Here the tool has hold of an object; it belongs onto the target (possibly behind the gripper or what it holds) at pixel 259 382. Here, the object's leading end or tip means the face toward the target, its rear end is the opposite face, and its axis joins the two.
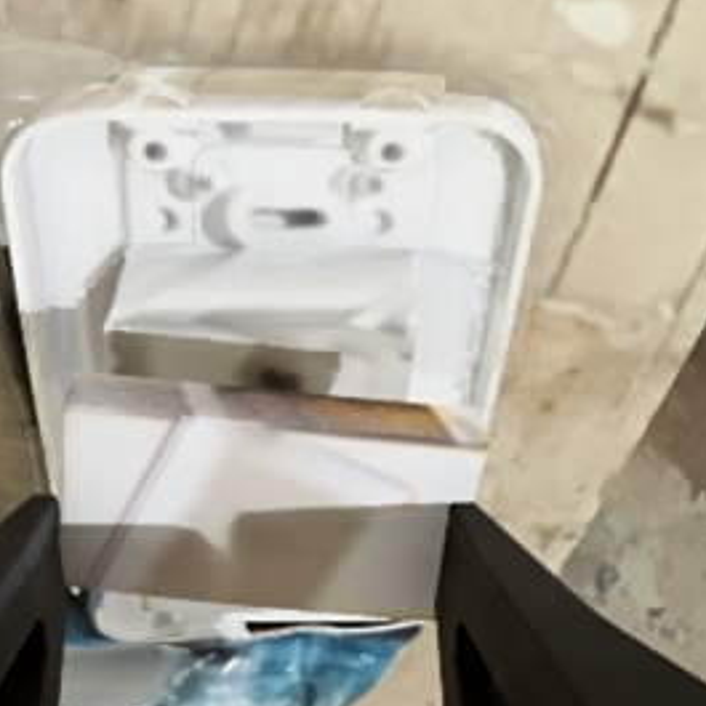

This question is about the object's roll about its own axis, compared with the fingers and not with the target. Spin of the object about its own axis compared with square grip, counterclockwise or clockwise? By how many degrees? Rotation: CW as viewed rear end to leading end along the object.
6.3° clockwise

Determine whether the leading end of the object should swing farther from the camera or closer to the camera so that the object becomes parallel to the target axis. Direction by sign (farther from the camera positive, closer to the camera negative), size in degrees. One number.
-13.0

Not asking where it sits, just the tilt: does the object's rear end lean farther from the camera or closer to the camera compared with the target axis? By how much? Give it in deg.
13.0° closer

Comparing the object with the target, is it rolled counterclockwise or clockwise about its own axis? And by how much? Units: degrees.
5.6° clockwise

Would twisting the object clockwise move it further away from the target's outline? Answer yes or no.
Yes

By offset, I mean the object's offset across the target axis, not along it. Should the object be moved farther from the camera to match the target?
Yes

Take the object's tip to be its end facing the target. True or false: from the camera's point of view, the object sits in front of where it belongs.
True

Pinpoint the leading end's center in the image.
x=262, y=491

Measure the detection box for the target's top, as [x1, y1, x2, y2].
[100, 318, 421, 440]

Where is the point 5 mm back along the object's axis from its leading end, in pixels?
x=262, y=515

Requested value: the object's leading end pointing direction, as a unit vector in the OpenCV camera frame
[-0.04, -0.44, 0.90]

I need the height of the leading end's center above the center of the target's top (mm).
33.6

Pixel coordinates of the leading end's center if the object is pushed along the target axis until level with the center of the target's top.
x=263, y=318
